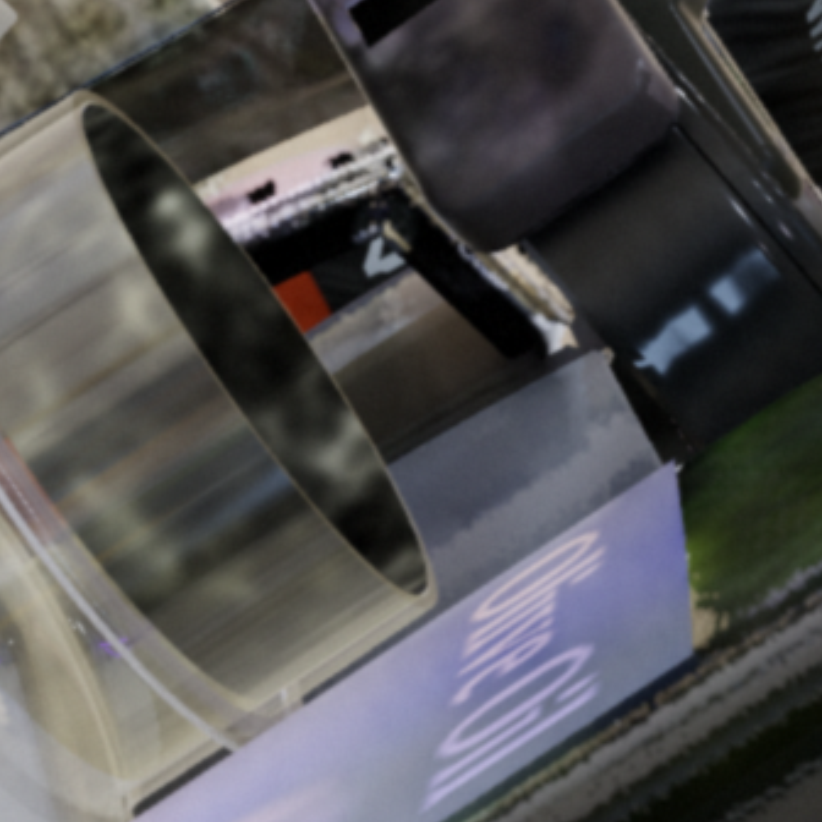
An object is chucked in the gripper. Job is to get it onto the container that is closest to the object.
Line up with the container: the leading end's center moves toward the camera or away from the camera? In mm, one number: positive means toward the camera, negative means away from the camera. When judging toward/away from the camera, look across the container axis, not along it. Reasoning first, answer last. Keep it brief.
Leading end at (596, 319), container at (261, 348)
Gap along the axis ≈ 22.1 mm
Pushed straight on, it lands at (397, 452)
Its miss has a component of 53.2 px away from the camera
Scale that way ≈ 1.71 px/mm
Offset = 53.2 / 1.71 = 31.1 mm
So: 31.1
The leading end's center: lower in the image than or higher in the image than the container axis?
Lower
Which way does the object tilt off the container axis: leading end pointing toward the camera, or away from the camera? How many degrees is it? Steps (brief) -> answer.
If it were straight, the object would be seen about 86° from end-on
It's seen about 88° from end-on
Its tail end leans 88 - 86 = 2° away from the camera, so its leading end points toward the camera
So: Toward, 2 deg
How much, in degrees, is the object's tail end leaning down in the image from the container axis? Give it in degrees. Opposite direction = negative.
-7
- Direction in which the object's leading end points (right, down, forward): [-0.76, 0.65, -0.05]
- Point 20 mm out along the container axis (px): (463, 213)
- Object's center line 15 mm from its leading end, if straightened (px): (731, 229)
